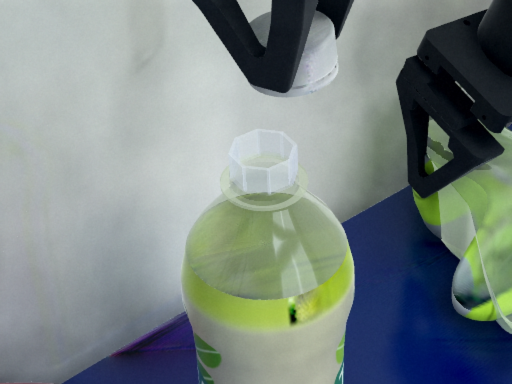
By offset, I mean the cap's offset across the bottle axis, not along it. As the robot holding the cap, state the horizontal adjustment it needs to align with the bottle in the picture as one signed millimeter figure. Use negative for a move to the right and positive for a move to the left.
+11.4 mm
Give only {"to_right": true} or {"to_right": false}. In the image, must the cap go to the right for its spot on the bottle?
{"to_right": false}
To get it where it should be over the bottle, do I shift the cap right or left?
left
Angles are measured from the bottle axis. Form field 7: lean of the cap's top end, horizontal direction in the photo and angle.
Left, 4°
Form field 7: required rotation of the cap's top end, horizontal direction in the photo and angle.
Right, 4°
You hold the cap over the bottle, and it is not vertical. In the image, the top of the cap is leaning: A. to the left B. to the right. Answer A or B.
A
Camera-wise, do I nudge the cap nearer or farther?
farther
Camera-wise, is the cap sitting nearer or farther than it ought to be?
nearer
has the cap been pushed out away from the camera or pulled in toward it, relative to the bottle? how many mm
pulled in toward the camera, 1.2 mm
